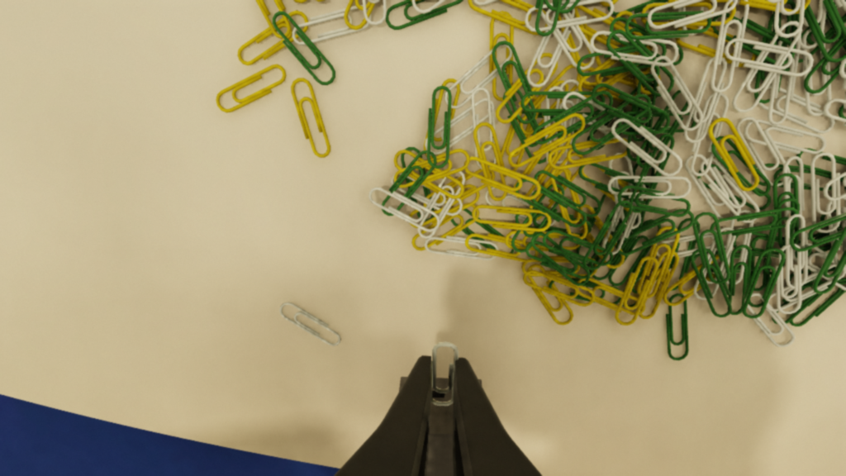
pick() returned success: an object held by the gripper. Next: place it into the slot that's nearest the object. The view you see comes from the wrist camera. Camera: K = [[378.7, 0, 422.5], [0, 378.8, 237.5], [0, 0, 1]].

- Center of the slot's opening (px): (430, 393)
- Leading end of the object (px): (441, 405)
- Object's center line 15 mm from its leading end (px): (442, 375)
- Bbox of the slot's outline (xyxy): [415, 390, 445, 397]
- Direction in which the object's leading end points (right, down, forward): [0.01, 0.81, 0.59]
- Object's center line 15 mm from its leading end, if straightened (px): (442, 371)
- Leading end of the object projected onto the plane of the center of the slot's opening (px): (441, 412)
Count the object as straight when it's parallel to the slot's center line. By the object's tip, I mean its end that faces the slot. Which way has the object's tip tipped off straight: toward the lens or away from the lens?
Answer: Away from the lens, by 6°.
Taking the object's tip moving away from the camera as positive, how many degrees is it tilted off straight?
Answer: 6°
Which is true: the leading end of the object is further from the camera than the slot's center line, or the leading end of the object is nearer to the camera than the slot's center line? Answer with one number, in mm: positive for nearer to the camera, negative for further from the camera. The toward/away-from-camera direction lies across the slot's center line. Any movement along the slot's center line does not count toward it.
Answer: 6
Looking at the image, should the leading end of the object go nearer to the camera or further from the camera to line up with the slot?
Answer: Further
